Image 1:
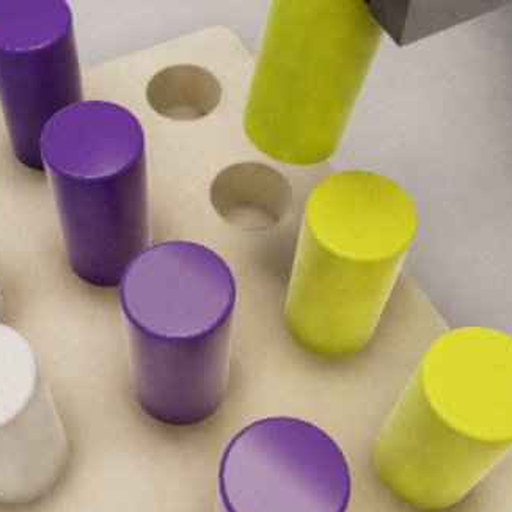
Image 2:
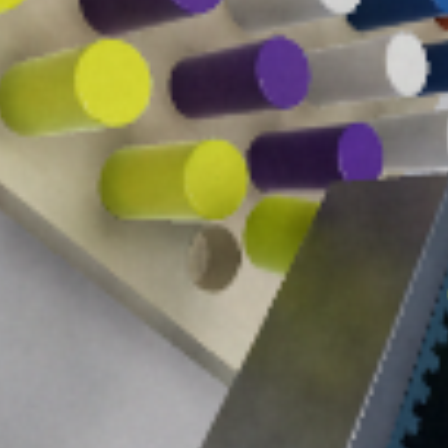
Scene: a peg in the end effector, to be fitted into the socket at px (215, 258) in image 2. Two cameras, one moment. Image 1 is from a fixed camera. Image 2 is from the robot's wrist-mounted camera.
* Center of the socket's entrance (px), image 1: (250, 193)
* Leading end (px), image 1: (292, 128)
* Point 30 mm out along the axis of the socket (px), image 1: (264, 68)
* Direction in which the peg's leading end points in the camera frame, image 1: [-0.11, 0.55, 0.83]
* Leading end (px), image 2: (273, 233)
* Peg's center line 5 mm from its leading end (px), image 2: (289, 237)
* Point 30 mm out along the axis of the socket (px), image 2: (311, 264)
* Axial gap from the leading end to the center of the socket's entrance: 27 mm
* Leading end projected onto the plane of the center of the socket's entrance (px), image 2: (187, 231)
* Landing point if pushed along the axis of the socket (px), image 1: (275, 235)
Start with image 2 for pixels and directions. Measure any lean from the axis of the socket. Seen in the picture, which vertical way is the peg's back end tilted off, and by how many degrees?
Down, 7°
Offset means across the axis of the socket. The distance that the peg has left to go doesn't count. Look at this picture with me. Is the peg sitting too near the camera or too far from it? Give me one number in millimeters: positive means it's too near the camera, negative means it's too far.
+8 mm
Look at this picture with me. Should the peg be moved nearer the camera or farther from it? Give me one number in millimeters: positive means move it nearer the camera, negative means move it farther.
-8 mm
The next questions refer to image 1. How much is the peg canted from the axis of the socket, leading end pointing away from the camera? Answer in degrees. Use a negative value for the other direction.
-5
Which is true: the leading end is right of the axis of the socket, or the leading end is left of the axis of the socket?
Right
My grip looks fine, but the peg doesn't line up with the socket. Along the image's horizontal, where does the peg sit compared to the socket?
To the right of it.
